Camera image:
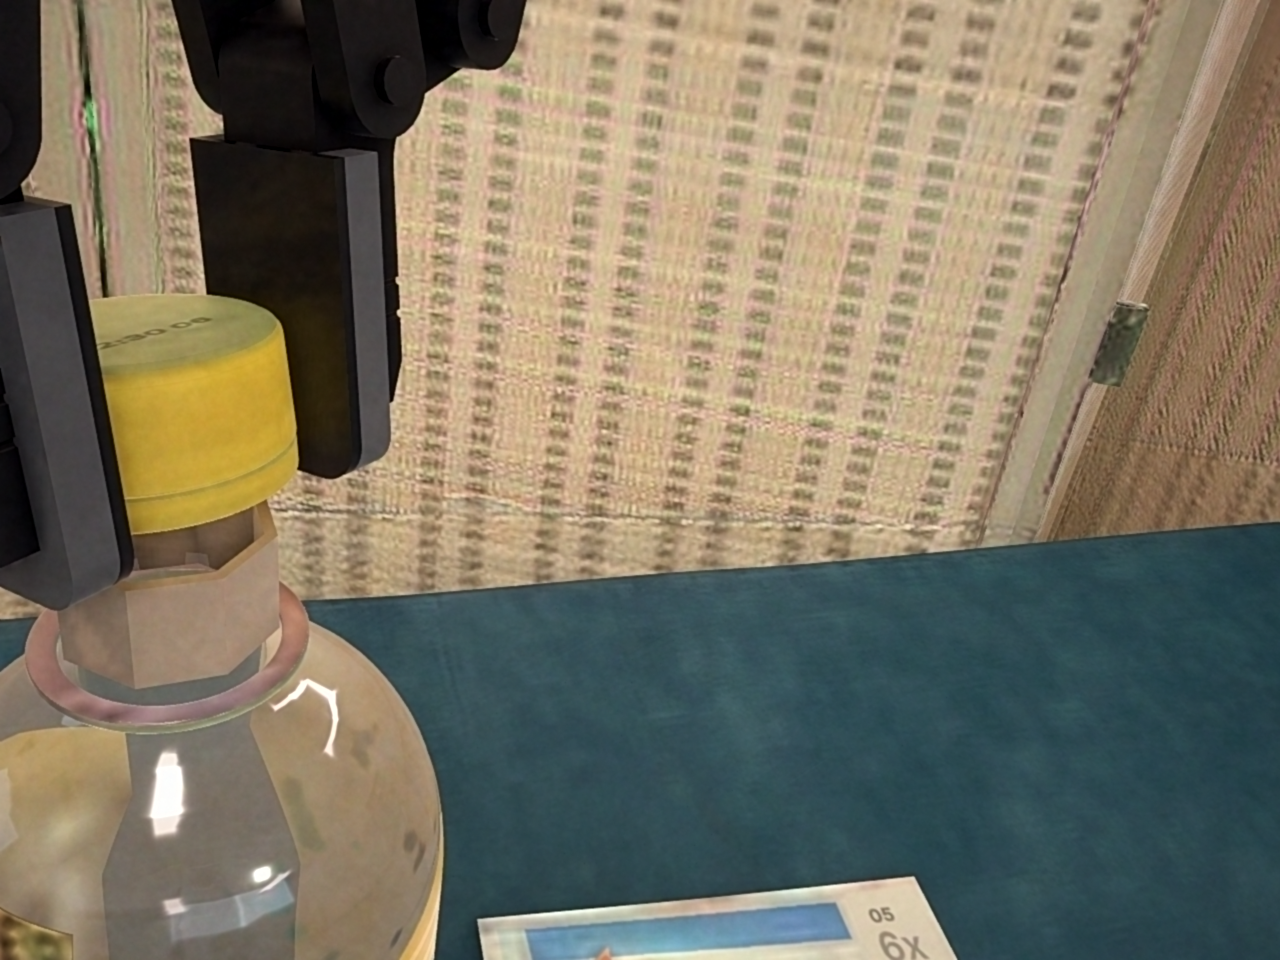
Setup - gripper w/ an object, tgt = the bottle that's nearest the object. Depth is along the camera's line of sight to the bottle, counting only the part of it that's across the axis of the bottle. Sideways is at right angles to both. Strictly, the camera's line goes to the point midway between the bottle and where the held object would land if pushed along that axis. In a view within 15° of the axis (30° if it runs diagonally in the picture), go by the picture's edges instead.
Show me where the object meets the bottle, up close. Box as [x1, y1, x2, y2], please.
[0, 290, 460, 750]
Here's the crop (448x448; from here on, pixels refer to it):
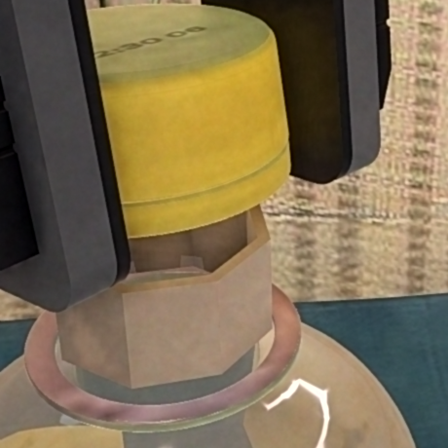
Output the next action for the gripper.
Swing the object's rear end 4° right and 9° closer to the camera, pivoting on its bottom. Move the object 1.9 mm closer to the camera. Then slide it straight on.
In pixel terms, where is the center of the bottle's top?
[159, 228]
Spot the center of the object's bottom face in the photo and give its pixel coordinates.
[154, 181]
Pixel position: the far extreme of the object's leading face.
[152, 135]
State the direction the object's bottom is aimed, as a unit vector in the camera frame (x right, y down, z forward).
[-0.02, 0.91, 0.40]
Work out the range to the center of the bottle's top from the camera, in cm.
14.2 cm
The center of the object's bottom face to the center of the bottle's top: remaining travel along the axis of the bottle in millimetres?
5.2 mm
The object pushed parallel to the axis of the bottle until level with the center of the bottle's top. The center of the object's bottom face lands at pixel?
[157, 219]
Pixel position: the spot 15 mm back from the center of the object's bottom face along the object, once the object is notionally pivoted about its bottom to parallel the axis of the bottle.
[145, 63]
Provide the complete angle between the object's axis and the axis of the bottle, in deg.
10°
